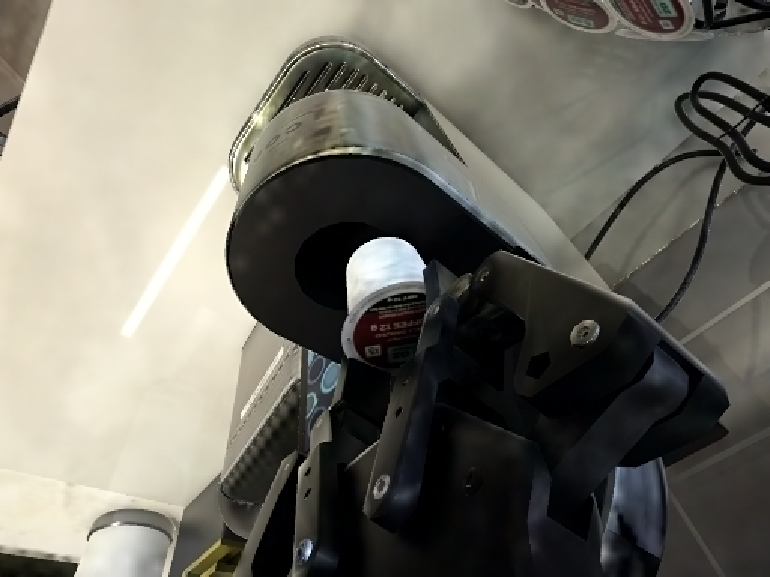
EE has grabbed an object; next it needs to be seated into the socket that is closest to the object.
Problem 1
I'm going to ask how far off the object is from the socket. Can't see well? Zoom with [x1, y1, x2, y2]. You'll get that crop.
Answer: [230, 140, 500, 410]
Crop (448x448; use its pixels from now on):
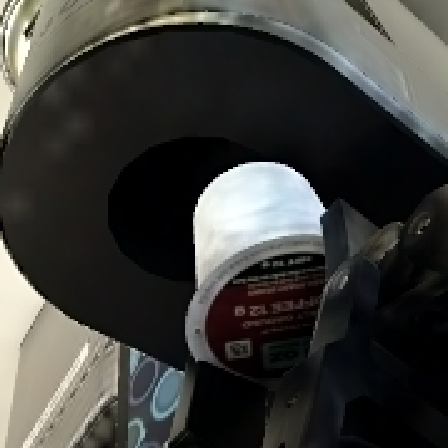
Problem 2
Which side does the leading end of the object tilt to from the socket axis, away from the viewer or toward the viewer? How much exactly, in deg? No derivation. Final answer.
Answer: 0.6 degrees toward
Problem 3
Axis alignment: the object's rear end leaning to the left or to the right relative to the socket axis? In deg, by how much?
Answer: 4.2 degrees right
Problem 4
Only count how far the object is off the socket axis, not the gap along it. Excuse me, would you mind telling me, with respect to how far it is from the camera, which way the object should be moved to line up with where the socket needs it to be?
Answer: Farther from the camera
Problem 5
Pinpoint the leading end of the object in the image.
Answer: (254, 212)
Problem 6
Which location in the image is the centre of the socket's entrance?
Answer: (198, 214)
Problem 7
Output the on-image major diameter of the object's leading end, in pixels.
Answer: 121
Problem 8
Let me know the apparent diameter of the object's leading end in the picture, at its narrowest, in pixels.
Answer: 98
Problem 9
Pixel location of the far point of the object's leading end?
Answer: (259, 259)
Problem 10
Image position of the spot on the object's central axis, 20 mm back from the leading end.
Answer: (268, 255)
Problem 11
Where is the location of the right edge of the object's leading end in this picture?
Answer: (314, 201)
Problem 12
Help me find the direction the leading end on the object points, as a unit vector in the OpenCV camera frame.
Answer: [-0.19, -0.61, 0.77]
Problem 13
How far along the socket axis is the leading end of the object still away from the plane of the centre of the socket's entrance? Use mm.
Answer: 14.5 mm
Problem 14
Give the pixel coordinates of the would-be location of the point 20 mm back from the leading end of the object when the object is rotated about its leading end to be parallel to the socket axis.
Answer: (263, 255)
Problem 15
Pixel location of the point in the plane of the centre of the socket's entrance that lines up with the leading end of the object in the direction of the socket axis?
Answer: (249, 185)
